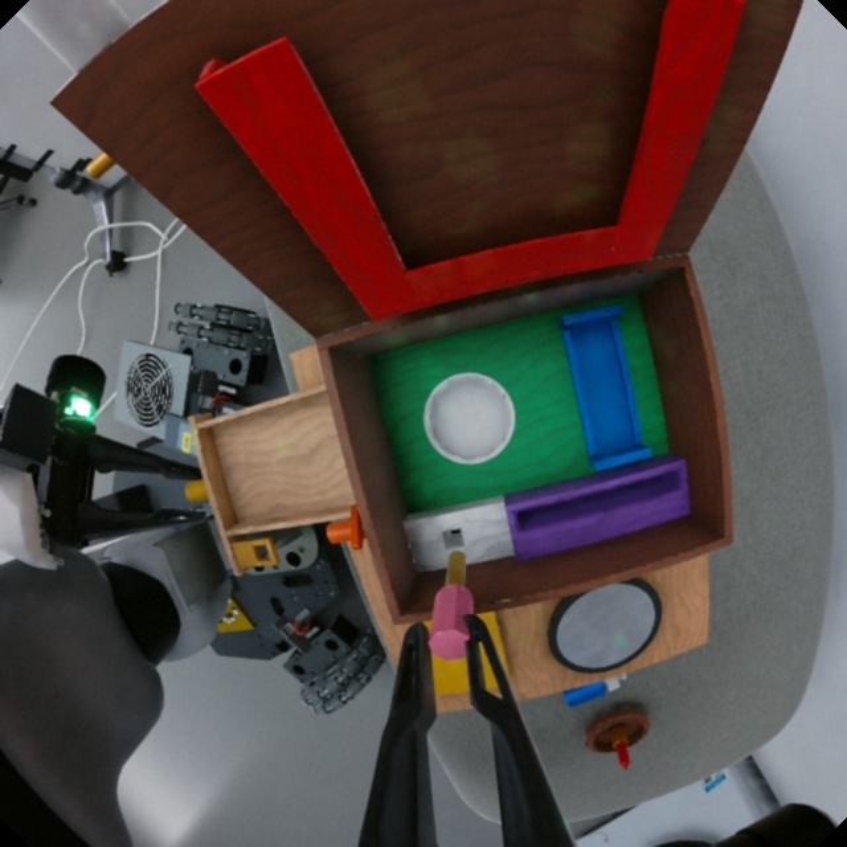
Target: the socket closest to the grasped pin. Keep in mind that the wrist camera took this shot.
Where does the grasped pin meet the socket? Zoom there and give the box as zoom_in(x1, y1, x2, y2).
zoom_in(410, 480, 550, 620)
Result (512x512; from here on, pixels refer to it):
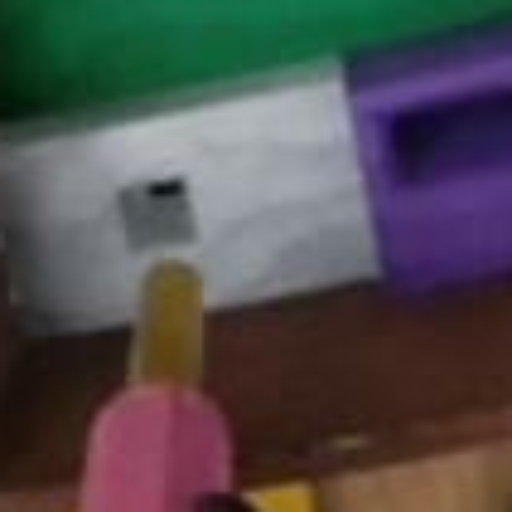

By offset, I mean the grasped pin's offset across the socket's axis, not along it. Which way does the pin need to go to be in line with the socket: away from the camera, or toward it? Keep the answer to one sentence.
It needs to go away from the camera.

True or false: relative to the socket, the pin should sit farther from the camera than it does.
True

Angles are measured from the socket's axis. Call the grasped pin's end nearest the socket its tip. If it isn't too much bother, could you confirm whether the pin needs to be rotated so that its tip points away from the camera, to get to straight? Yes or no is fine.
Yes

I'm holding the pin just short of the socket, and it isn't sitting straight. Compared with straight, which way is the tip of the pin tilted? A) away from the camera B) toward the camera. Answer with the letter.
B

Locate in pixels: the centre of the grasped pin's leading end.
[172, 271]

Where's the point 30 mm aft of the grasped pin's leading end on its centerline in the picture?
[160, 440]

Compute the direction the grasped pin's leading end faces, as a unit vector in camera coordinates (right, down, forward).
[0.11, -0.19, 0.98]

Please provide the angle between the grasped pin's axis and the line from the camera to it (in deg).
29°

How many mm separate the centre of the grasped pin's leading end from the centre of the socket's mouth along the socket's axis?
20.0 mm

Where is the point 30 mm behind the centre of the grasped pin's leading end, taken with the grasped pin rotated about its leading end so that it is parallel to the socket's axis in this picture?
[148, 414]

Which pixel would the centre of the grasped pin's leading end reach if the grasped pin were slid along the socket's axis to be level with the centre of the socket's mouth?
[184, 200]
